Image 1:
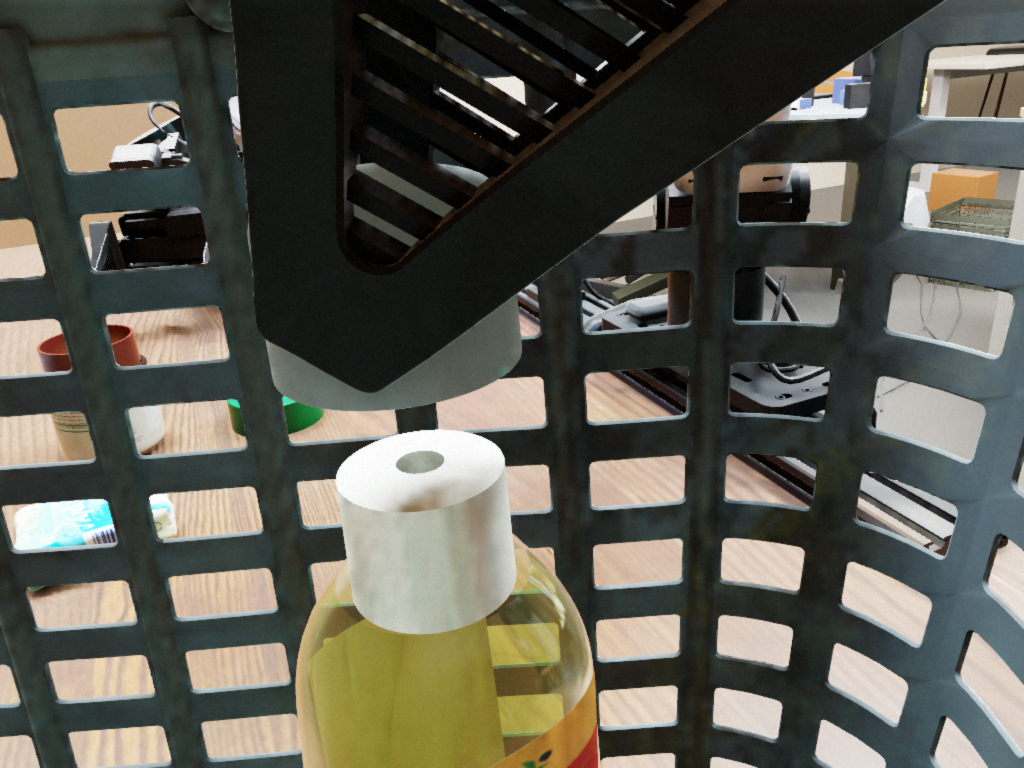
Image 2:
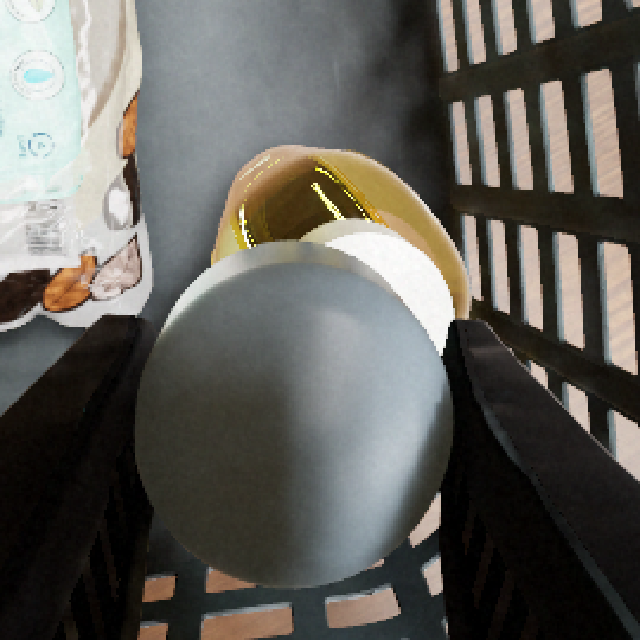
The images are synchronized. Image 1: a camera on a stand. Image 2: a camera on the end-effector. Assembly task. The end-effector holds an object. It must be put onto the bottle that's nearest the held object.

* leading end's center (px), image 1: (399, 359)
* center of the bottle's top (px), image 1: (420, 462)
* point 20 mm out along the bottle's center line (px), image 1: (405, 348)
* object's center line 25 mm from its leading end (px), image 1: (374, 175)
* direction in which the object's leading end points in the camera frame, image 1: [0.07, 0.92, 0.39]
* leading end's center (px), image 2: (290, 374)
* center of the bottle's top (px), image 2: (366, 322)
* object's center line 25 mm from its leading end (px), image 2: (297, 440)
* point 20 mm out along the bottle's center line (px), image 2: (384, 353)
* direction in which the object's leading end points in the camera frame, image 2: [-0.08, 0.02, 1.00]
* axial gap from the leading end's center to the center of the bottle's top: 22.9 mm
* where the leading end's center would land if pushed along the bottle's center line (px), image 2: (286, 335)
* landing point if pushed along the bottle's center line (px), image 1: (418, 502)
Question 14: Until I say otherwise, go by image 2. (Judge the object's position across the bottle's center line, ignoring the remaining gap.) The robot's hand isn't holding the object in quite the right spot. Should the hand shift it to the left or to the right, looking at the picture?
It should shift it to the right.
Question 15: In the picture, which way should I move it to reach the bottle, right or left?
right
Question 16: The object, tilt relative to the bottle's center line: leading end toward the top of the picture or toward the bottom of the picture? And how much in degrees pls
0 degrees
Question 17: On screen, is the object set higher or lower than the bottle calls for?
lower
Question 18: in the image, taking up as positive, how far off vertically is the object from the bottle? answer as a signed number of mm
-1.8 mm
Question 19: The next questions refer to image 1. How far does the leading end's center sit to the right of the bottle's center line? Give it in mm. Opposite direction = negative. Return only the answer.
-1.1
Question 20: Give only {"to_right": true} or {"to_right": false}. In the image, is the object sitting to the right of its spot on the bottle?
{"to_right": false}
